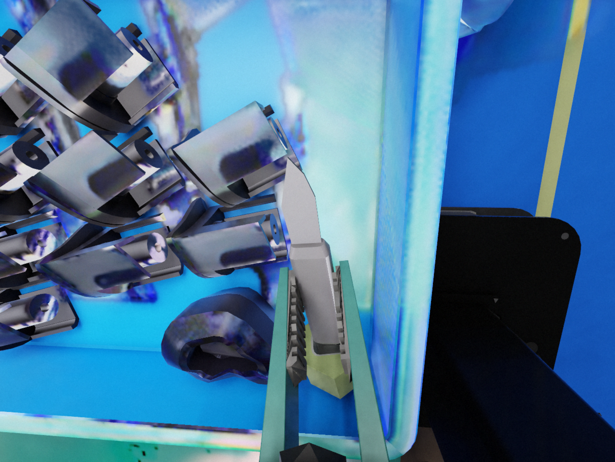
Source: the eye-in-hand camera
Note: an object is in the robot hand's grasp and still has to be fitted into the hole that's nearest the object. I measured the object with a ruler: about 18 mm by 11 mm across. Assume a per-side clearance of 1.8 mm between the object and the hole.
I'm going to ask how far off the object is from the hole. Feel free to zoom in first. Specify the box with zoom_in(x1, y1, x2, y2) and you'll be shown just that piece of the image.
zoom_in(270, 250, 400, 380)
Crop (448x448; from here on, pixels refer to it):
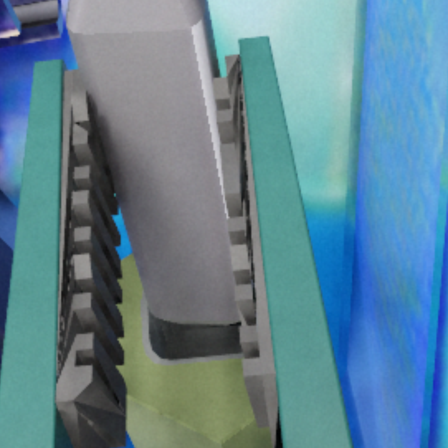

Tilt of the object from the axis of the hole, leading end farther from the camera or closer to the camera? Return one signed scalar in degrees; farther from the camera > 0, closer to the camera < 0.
-5

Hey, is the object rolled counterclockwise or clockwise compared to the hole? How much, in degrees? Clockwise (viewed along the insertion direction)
Clockwise, 7 degrees

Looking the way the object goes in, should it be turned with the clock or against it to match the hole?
Against it

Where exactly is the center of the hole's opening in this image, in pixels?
(209, 314)

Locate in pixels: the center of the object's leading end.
(204, 302)

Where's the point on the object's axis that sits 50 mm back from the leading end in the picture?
(160, 111)

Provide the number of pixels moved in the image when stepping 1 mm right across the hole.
5.7

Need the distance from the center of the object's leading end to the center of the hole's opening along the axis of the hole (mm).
4 mm

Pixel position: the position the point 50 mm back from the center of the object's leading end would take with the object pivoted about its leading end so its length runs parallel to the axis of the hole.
(161, 137)

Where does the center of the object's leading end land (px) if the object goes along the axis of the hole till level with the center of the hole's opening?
(207, 312)

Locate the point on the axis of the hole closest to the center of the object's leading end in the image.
(207, 304)
